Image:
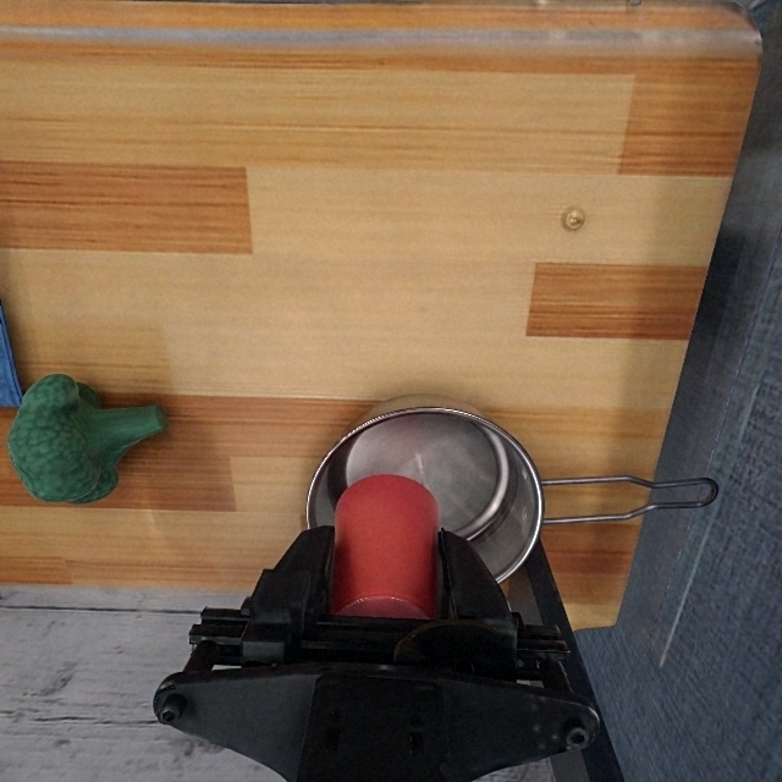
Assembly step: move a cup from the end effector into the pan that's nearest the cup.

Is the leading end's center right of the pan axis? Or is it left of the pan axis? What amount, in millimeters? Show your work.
Leading end at [387, 516], pan at [424, 514]
Gap along the axis ≈ 1.7 mm
Pushed straight in, it lands at [387, 514]
Its miss has a component of 36.8 px left
Scale that way ≈ 2.47 px/mm
Offset = 36.8 / 2.47 = 14.9 mm
Answer: left, 14.9 mm
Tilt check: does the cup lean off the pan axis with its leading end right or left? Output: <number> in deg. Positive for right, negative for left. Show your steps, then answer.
Leading end at [387, 516]
30 mm back along its center line: [384, 575]
If it were straight, that would be at [386, 570]
The difference has a component of 1.4 px left
At about 2.89 px/mm, that's 1.4 / 2.89 = 0.5 mm
Its tail end leans asin(0.5 / 30) = 1° that way, so its leading end points right
Answer: 1
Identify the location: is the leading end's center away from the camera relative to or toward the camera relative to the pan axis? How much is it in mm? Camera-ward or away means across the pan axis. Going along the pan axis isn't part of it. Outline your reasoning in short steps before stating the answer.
Leading end at [387, 516], pan at [424, 514]
Gap along the axis ≈ 1.7 mm
Pushed straight in, it lands at [387, 514]
Its miss has a component of 1.2 px toward the camera
Scale that way ≈ 2.05 px/mm
Offset = 1.2 / 2.05 = 0.6 mm
Answer: toward, 0.6 mm
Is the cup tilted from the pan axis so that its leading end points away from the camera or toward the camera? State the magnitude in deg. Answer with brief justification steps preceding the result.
If it were straight, the cup would be seen about 37° from end-on
It's seen about 41° from end-on
Its tail end leans 41 - 37 = 4° away from the camera, so its leading end points toward the camera
Answer: toward, 4 degrees
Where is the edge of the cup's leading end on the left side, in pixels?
[335, 517]
